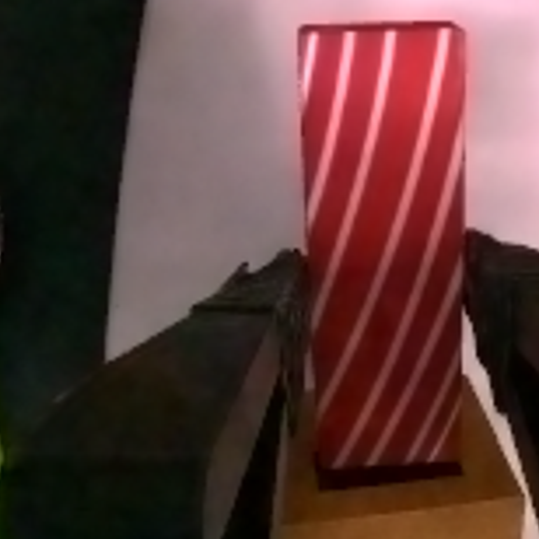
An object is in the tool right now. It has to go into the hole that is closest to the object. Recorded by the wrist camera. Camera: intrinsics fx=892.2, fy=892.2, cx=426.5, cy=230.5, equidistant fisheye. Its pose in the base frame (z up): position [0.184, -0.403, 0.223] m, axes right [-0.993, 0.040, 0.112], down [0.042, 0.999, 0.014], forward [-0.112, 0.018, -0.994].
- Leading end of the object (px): (387, 451)
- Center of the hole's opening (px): (387, 463)
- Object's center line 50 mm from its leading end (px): (383, 188)
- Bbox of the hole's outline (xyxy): [311, 436, 465, 492]
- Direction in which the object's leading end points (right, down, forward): [0.00, 0.94, 0.35]
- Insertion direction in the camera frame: [0.00, 0.92, 0.39]
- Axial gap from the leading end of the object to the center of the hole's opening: 2.6 mm
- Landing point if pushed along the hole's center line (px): (387, 462)
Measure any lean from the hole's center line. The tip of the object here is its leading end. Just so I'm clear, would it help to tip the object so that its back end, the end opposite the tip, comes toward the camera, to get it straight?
Yes
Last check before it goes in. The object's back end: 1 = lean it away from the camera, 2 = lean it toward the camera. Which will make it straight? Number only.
2
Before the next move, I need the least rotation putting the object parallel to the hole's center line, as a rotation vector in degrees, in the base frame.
[-2, 0, 0]
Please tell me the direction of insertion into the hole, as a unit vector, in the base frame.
[0.00, 0.93, -0.37]
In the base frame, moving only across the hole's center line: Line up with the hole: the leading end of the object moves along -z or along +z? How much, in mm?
+z, 0.4 mm
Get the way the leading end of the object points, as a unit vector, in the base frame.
[0.00, 0.94, -0.34]
